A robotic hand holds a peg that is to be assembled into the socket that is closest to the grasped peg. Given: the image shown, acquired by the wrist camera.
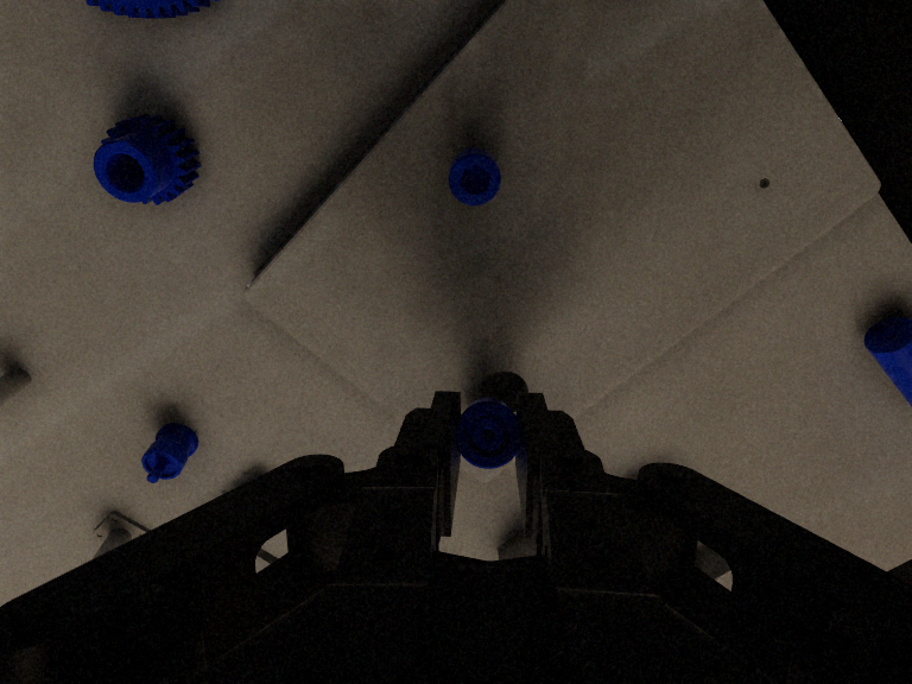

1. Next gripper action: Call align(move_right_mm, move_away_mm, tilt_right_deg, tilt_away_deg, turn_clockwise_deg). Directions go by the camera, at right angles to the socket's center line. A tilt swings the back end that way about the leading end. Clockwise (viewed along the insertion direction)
align(5.4, -7.2, 0, 33, 0)
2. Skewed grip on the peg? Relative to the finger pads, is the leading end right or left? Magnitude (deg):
right, 0.3 degrees
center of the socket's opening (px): [502, 393]
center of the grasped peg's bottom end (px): [488, 422]
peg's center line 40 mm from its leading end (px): [488, 432]
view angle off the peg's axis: 3.5 degrees
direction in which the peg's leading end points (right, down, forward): [0.05, 0.07, 1.00]
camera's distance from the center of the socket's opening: 19.3 cm
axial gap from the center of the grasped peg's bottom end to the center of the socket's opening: 5 mm
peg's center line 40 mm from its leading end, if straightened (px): [495, 513]
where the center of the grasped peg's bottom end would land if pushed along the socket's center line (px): [487, 413]
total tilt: 33.3 degrees
